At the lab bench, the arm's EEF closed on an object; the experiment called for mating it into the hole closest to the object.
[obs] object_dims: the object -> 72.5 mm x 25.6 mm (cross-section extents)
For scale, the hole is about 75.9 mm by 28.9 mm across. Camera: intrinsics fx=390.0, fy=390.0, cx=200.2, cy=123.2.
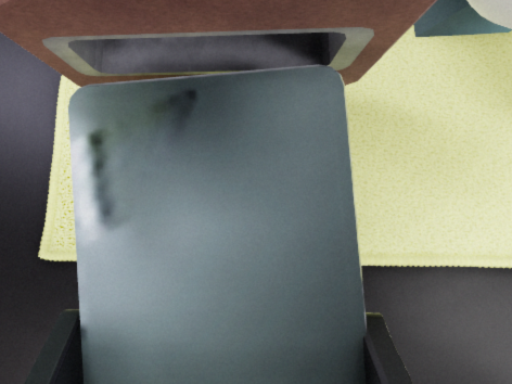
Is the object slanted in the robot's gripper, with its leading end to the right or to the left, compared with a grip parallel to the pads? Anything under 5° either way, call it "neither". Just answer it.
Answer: neither
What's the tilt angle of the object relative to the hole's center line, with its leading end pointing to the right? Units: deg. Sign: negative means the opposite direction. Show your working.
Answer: Leading end at (203, 79)
50 mm back along its center line: (216, 258)
If it were straight, that would be at (201, 264)
The difference has a component of 15.5 px to the right
At about 3.72 px/mm, that's 15.5 / 3.72 = 4.2 mm
Its tail end leans asin(4.2 / 50) = 5° that way, so its leading end points to the left
Final answer: -5
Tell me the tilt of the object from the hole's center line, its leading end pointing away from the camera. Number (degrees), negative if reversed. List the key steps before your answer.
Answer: If it were straight, the object would be seen about 73° from end-on
It's seen about 81° from end-on
Its tail end leans 81 - 73 = 8° further from the camera, so its leading end points nearer to the camera
Final answer: -8
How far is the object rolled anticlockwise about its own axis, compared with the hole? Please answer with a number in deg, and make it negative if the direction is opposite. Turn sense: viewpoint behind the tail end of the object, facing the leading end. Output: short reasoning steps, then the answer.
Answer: Across its leading end, its midline runs from (87, 89) to (325, 69)
Matched to the hole, that would run from (88, 89) to (326, 69)
So it's rolled about 1° clockwise
Final answer: -1
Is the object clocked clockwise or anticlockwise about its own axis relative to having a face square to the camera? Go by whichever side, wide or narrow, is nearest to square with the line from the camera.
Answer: Anticlockwise
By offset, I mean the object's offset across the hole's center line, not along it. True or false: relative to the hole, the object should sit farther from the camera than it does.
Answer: True
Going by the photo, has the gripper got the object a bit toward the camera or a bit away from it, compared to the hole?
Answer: A bit toward the camera, 3.5 mm.
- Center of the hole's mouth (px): (205, 56)
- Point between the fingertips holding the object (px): (223, 307)
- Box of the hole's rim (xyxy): [61, 31, 351, 73]
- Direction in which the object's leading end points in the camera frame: [-0.07, -1.00, 0.05]
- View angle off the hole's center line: 69°
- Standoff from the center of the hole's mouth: 8.4 mm
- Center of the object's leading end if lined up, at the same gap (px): (205, 83)
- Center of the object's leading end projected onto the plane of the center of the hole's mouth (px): (203, 51)
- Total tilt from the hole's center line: 9°
